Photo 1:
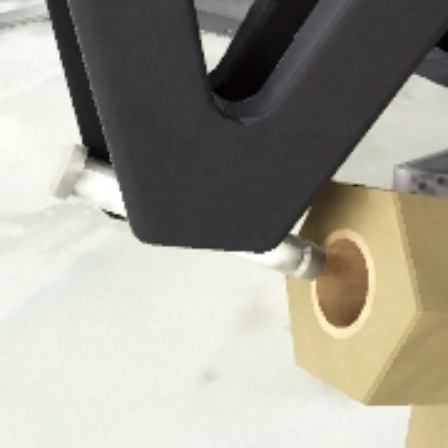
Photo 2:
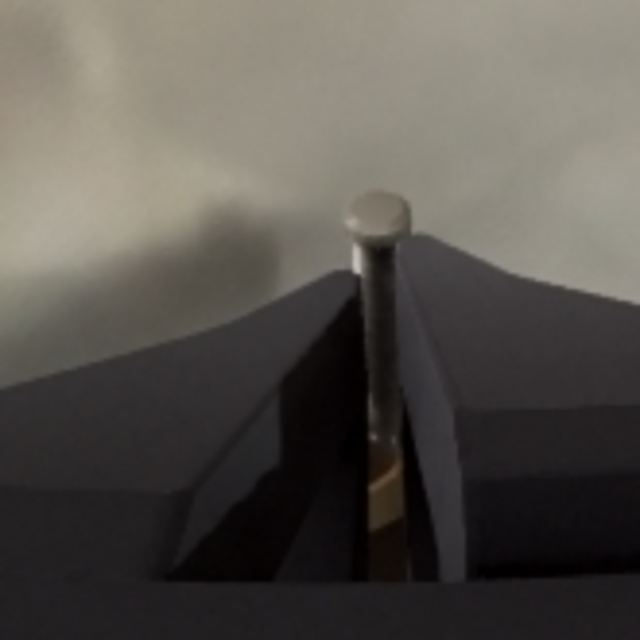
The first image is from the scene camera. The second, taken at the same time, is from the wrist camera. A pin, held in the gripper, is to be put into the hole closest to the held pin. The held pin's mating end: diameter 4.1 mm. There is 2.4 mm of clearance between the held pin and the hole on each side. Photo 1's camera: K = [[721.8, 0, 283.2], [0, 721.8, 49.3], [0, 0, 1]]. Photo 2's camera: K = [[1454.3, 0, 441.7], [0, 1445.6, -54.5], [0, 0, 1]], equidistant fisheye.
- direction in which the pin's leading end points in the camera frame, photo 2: [0.01, 0.86, 0.51]
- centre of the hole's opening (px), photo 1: [341, 282]
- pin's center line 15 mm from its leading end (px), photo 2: [383, 331]

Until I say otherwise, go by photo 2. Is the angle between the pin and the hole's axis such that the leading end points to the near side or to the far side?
far side
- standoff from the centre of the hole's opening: 1 mm
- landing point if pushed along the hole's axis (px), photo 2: [392, 446]
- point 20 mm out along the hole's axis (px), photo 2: [286, 298]
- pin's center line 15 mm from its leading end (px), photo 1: [192, 218]

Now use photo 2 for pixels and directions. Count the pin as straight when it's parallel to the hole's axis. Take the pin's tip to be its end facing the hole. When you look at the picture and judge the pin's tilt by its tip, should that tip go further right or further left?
The tip should go further right.

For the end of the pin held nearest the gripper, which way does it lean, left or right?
right
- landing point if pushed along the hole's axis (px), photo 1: [323, 265]
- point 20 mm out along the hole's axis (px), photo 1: [165, 266]
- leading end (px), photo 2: [390, 441]
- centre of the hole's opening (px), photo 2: [354, 457]
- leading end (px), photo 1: [317, 264]

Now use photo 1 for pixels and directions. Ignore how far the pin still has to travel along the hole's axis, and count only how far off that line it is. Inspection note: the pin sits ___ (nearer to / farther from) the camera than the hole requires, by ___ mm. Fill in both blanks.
Farther from, 3 mm

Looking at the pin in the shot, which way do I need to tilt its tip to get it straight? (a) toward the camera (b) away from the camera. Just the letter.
b

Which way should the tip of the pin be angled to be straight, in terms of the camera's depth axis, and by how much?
Away from the camera, 9°
